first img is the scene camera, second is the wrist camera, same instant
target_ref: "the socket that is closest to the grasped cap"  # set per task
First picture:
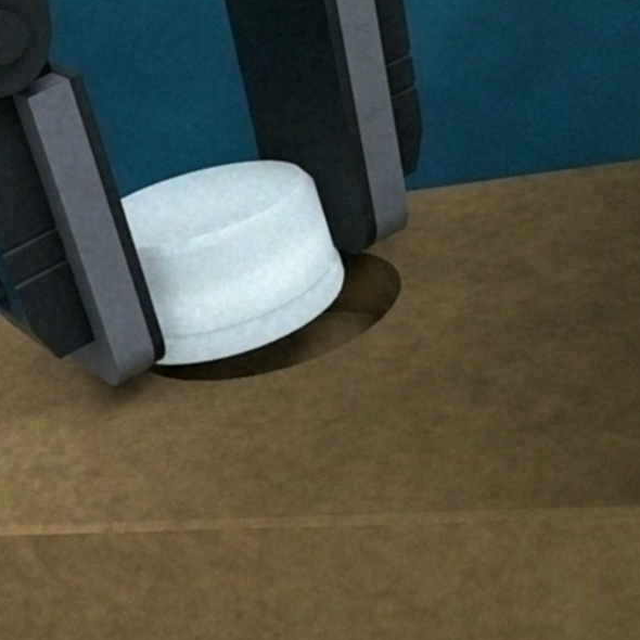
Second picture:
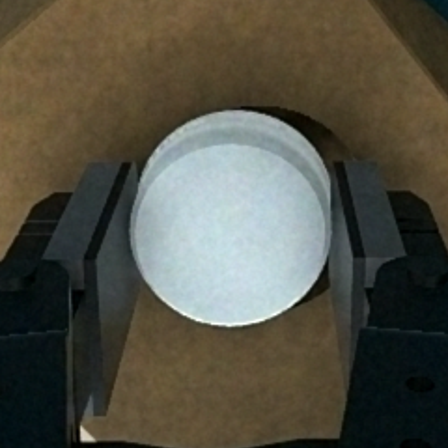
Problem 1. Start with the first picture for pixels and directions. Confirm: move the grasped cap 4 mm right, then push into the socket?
Yes. It's already straight, so go ahead.
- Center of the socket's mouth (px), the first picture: (264, 311)
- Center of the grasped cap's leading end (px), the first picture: (228, 309)
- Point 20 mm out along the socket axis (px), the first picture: (224, 167)
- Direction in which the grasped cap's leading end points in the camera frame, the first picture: [0.30, 0.83, 0.47]
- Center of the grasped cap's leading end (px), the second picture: (235, 202)
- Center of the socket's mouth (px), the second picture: (259, 212)
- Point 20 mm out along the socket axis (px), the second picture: (261, 255)
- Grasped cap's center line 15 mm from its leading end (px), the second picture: (233, 233)
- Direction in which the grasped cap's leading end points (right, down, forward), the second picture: [-0.04, -0.25, 0.97]
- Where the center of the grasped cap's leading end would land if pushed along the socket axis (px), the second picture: (236, 199)
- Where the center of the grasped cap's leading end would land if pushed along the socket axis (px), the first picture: (231, 319)
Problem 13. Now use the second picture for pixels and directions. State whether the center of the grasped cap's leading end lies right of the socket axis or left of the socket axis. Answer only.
Left
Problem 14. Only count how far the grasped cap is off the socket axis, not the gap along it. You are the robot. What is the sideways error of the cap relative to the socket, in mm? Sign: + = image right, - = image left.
-4 mm
